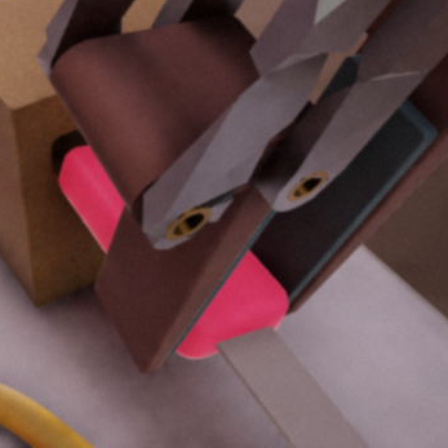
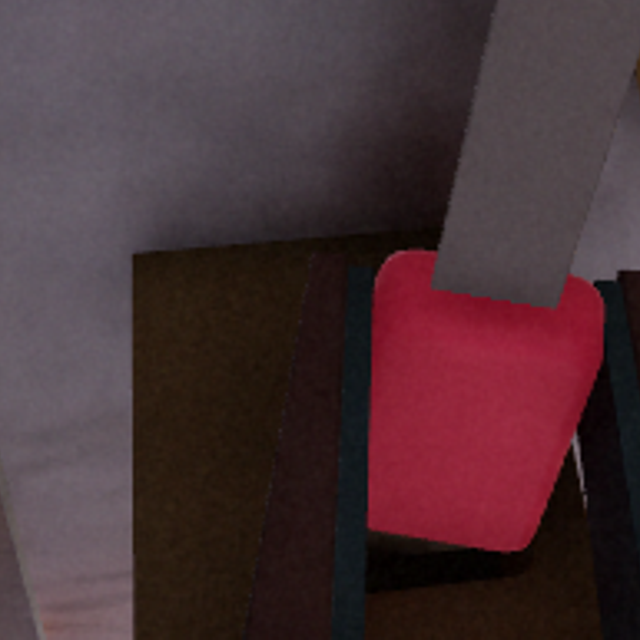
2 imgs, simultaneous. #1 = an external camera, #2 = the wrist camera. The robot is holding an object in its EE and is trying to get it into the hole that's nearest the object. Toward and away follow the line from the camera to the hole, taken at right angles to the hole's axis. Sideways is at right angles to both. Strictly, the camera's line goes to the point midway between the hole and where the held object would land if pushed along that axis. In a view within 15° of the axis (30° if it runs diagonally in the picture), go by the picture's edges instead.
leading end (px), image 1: [100, 156]
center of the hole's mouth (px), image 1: [101, 140]
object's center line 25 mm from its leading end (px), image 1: [154, 223]
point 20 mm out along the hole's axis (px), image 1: [147, 183]
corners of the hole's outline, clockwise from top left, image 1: [50, 139], [149, 101], [149, 140], [53, 179]
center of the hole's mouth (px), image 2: [431, 539]
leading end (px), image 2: [438, 509]
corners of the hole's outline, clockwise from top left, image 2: [328, 506], [521, 484], [537, 573], [336, 597]
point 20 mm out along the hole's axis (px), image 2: [443, 495]
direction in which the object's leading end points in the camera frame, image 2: [-0.08, 0.70, 0.71]
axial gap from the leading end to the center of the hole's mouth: 1.4 mm
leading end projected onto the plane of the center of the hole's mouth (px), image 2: [437, 512]
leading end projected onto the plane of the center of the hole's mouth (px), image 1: [98, 153]
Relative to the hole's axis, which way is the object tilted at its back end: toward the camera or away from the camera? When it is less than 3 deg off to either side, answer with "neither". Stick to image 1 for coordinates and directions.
away
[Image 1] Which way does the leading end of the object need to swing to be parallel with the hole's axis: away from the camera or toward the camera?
away
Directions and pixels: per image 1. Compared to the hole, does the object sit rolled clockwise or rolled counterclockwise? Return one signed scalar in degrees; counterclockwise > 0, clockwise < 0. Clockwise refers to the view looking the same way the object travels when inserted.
-15
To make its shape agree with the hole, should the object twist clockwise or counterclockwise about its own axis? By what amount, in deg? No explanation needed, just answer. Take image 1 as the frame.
15 deg counterclockwise
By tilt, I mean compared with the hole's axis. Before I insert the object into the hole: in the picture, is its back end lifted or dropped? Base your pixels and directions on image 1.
Dropped
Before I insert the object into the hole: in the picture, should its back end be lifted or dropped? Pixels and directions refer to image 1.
Lifted
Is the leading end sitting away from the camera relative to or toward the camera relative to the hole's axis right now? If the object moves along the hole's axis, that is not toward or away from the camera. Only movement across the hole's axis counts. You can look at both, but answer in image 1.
away
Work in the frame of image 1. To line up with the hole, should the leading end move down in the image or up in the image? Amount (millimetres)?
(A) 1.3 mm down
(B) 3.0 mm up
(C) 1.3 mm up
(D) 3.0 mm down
B
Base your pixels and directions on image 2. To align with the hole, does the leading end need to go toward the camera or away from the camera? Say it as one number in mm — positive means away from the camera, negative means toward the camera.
-3.8
